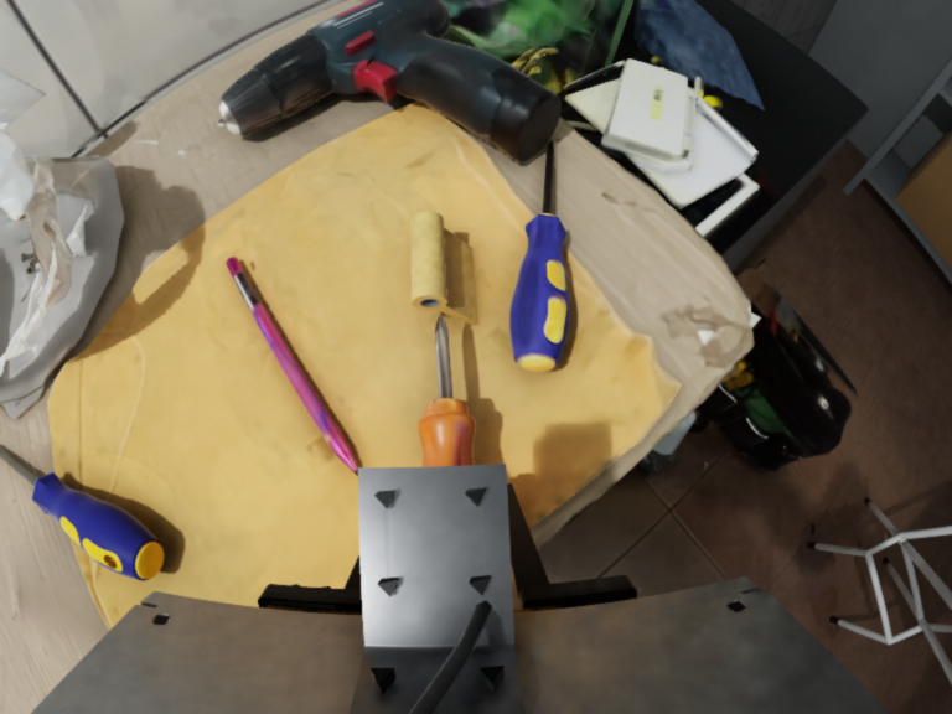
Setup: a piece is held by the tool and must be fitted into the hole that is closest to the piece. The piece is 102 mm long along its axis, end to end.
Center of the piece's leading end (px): (440, 314)
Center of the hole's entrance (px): (429, 303)
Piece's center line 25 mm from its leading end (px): (443, 369)
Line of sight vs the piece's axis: 64 degrees
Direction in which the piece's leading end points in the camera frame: [-0.06, -0.94, 0.35]
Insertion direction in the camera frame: [-0.07, -0.94, 0.34]
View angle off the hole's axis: 63 degrees
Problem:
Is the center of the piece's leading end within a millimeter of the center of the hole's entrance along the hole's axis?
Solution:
No
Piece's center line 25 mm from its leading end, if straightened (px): (443, 369)
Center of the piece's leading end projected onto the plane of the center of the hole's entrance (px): (440, 302)
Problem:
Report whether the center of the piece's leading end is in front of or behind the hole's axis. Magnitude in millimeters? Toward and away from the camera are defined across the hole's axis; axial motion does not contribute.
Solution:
0.1 mm behind
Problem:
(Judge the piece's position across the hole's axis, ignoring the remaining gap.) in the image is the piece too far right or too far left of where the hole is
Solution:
too far right
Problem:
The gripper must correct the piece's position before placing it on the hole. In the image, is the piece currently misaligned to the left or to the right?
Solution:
To the right
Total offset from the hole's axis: 4.7 mm
